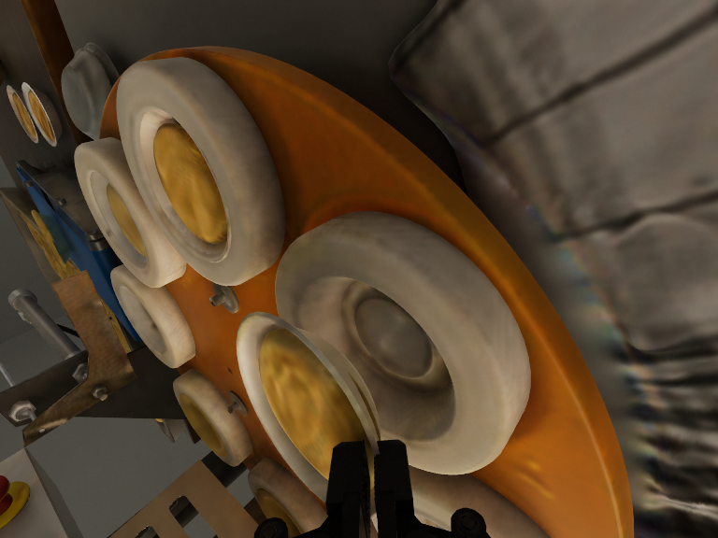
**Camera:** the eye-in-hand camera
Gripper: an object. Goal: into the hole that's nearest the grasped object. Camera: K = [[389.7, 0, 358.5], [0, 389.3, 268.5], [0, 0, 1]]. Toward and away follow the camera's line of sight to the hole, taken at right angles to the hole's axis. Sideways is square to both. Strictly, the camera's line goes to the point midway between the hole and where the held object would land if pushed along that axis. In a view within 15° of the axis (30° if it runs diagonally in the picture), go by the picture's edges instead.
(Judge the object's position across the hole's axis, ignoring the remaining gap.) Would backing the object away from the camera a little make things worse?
Yes
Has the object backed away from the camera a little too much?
Yes
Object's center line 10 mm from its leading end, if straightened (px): (310, 410)
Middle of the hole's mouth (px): (368, 362)
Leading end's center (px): (330, 392)
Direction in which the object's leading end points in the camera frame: [0.69, -0.35, 0.63]
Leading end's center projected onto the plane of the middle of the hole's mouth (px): (359, 365)
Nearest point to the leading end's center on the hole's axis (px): (339, 389)
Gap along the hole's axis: 16.1 mm
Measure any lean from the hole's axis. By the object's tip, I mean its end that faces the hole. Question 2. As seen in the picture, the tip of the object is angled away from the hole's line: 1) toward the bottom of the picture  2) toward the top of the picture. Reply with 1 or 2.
1
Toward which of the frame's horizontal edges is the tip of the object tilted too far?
Toward the bottom edge
